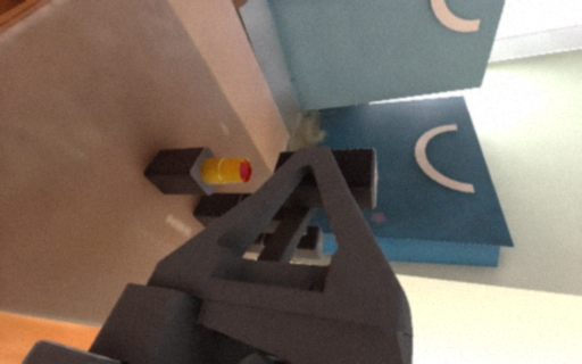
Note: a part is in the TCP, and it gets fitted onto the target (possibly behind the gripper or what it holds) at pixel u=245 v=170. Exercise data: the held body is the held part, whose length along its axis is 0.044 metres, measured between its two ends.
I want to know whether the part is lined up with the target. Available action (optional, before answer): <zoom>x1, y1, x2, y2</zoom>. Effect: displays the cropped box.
<zoom>210, 80, 390, 260</zoom>
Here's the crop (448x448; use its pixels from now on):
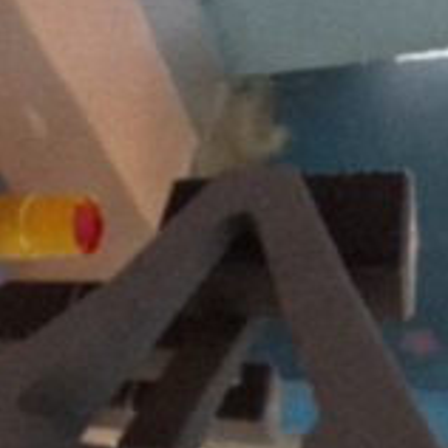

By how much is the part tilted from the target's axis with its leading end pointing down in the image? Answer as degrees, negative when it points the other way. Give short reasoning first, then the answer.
Leading end at (180, 246)
30 mm back along its center line: (332, 247)
If it were straight, that would be at (332, 245)
The difference has a component of 2.0 px down in the image
At about 5.48 px/mm, that's 2.0 / 5.48 = 0.4 mm
Its tail end leans asin(0.4 / 30) = 1° that way, so its leading end points up in the image
Answer: -1

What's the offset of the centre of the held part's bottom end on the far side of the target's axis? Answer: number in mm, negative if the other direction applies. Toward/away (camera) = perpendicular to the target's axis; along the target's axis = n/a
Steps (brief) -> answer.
Leading end at (180, 246), target at (87, 224)
Gap along the axis ≈ 21.2 mm
Pushed straight on, it lands at (87, 247)
Its miss has a component of 0.9 px closer to the camera
Scale that way ≈ 2.51 px/mm
Offset = 0.9 / 2.51 = 0.4 mm
Answer: -0.4

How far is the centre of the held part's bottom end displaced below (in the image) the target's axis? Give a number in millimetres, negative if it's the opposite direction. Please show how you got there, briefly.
Leading end at (180, 246), target at (87, 224)
Gap along the axis ≈ 21.2 mm
Pushed straight on, it lands at (87, 247)
Its miss has a component of 23.4 px down in the image
Scale that way ≈ 4.72 px/mm
Offset = 23.4 / 4.72 = 5.0 mm
Answer: 5.0

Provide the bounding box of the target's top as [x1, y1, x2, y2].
[70, 193, 103, 255]

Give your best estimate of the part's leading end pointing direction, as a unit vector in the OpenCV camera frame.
[-0.93, -0.01, 0.36]

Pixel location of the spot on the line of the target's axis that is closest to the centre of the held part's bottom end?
(180, 221)
